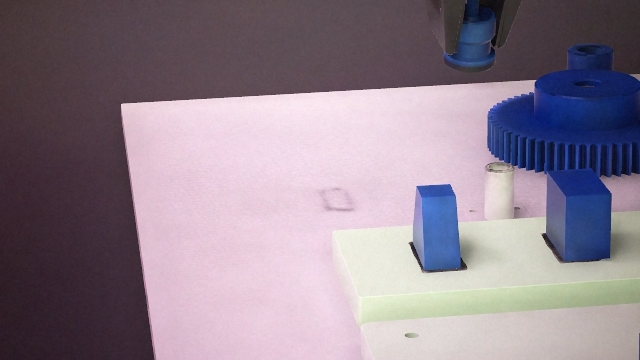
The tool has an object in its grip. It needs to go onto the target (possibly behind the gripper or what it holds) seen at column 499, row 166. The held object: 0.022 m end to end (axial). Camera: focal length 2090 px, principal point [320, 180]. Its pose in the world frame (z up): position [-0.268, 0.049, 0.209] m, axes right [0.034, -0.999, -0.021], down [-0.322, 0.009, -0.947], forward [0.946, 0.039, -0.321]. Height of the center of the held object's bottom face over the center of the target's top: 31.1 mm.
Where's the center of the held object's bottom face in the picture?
[469, 61]
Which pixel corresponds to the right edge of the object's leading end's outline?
[495, 63]
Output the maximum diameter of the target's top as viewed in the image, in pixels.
30 px
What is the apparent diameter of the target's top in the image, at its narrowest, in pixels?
9 px
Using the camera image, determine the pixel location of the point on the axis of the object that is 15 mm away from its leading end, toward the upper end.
[472, 12]
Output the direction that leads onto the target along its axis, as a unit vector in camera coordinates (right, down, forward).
[0.02, 0.95, 0.32]
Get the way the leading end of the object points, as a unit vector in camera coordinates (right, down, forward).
[-0.02, 0.87, 0.50]
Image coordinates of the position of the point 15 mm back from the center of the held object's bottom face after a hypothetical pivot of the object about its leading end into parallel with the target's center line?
[469, 8]
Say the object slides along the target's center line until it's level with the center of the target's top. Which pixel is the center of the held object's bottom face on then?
[469, 169]
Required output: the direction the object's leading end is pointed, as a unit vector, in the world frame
[0.19, 0.04, -0.98]
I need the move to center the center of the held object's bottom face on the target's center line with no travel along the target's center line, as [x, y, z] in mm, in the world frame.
[2.0, -8.6, 0.0]
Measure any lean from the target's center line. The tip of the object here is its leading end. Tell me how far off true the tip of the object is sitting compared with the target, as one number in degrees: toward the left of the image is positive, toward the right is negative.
3°
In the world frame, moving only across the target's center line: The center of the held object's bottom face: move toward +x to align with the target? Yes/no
Yes
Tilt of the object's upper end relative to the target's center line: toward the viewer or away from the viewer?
Toward
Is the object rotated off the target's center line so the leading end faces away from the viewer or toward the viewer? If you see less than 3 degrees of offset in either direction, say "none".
Away
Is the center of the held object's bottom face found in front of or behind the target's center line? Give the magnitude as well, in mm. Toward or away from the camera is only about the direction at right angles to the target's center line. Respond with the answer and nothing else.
In front, 2 mm
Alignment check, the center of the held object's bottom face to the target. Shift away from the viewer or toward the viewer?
Away
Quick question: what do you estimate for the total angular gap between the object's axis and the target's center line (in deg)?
11 degrees
